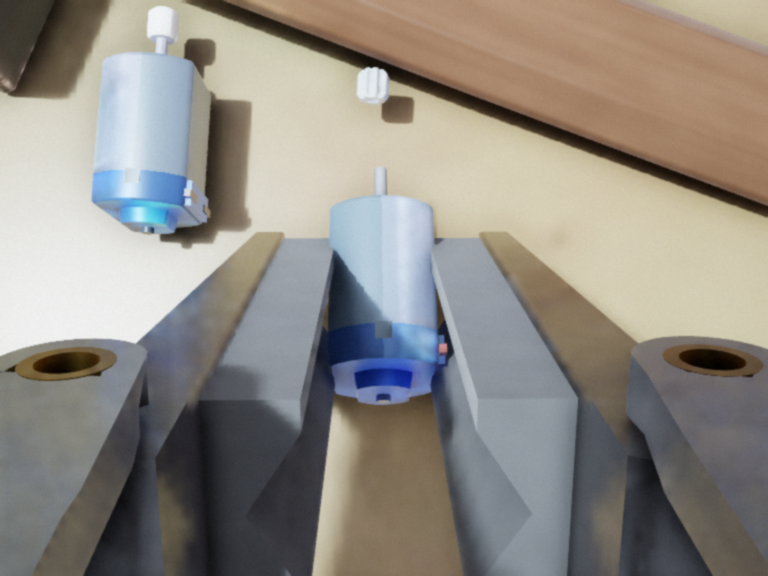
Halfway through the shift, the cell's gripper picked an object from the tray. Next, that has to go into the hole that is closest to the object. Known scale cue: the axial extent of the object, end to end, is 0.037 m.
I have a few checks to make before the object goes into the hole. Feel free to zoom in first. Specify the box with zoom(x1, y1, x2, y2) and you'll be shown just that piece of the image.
zoom(120, 0, 590, 470)
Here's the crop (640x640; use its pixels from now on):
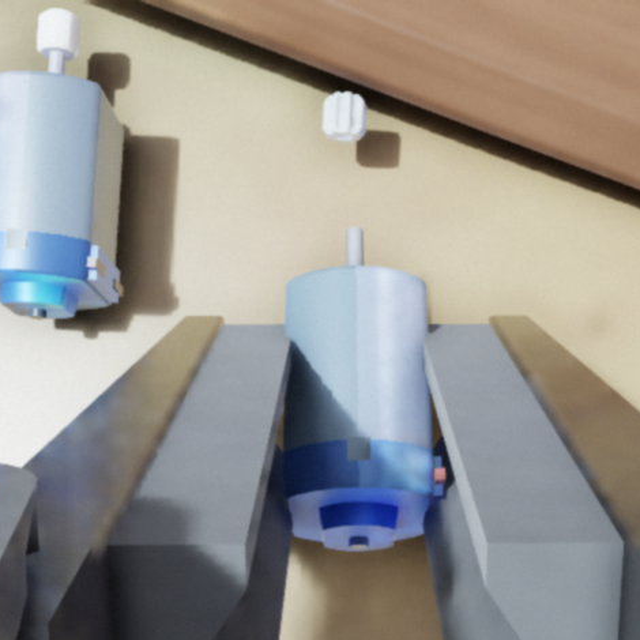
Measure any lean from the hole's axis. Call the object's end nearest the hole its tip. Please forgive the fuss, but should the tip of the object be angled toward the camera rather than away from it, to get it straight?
Yes
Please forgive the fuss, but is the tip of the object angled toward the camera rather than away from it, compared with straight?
No
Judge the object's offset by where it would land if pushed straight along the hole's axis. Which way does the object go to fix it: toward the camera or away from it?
Away from the camera, 9 mm.
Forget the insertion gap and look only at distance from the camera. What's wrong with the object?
Too close to the camera.
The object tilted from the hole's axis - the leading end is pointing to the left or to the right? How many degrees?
3.2 deg left
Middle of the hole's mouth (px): [343, 136]
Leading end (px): [354, 229]
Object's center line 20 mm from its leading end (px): [356, 393]
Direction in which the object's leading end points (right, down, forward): [-0.01, -0.92, 0.40]
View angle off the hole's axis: 68.9 deg
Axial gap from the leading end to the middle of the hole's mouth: 0.014 m
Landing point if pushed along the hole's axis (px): [361, 109]
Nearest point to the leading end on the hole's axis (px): [337, 249]
